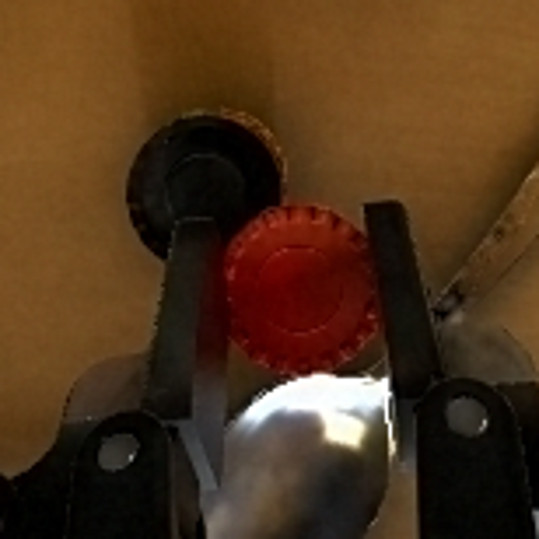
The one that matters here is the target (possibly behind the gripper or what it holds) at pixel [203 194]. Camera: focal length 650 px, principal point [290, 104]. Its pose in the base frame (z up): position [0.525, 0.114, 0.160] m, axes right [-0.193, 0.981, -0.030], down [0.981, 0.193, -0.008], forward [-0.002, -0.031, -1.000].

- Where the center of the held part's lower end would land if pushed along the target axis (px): [300, 279]
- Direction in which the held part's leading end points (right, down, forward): [0.06, 0.00, 1.00]
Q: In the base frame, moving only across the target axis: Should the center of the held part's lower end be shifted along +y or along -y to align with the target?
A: -y
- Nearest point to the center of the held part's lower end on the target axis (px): [200, 196]
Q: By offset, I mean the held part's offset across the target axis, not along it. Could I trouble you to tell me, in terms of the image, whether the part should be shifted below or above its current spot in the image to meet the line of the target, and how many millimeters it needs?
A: Above, 17 mm
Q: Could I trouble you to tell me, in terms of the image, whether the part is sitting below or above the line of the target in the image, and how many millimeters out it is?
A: Below, 17 mm
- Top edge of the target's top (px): [203, 114]
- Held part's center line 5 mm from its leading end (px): [299, 290]
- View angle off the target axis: 11.9°
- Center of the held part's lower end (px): [300, 283]
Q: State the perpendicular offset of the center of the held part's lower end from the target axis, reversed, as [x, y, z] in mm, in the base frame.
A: [-12.9, -22.5, 0.0]
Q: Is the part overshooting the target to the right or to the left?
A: right
